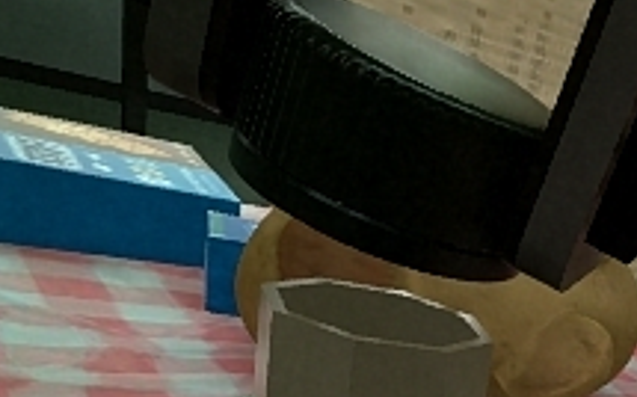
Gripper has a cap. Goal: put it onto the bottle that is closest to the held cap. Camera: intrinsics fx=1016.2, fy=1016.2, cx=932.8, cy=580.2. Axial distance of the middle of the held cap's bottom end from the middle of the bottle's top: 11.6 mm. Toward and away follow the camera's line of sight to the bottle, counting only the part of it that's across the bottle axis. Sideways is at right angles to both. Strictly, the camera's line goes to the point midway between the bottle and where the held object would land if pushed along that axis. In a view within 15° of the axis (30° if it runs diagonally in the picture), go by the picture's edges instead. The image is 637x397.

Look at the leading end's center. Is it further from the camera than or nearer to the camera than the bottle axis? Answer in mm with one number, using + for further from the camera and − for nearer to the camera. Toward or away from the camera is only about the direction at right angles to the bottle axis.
-1
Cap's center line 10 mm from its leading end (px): (412, 127)
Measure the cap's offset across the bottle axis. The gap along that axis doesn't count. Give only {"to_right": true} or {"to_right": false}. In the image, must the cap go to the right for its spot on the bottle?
{"to_right": true}
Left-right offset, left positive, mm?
1 mm
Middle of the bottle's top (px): (381, 313)
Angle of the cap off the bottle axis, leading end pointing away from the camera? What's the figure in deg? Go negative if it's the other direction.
8
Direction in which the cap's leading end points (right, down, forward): [-0.50, 0.78, 0.38]
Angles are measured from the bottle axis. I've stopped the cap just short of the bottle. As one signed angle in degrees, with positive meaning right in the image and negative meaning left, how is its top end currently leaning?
9°
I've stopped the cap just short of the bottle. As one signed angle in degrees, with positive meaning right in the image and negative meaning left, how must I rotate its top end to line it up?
-9°
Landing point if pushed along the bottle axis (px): (374, 313)
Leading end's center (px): (385, 212)
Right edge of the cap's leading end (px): (521, 266)
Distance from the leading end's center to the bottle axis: 1 mm
